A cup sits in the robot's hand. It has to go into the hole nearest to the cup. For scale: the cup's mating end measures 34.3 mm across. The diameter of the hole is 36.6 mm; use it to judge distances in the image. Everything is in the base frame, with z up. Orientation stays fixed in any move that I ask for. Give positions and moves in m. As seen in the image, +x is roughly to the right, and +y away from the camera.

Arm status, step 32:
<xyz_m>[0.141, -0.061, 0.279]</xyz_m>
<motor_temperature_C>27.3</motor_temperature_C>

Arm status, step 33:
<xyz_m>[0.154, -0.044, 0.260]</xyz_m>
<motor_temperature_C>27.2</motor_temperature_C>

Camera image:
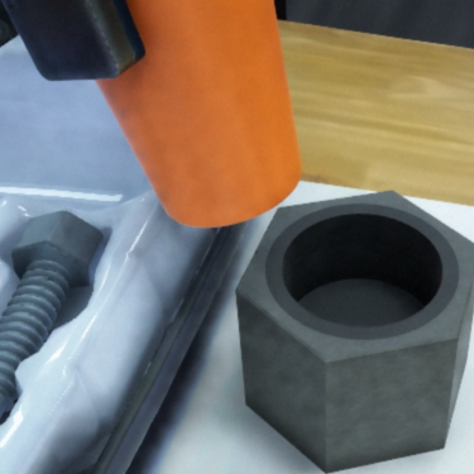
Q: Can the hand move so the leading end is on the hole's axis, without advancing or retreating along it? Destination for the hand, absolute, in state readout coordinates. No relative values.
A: [0.181, -0.045, 0.260]
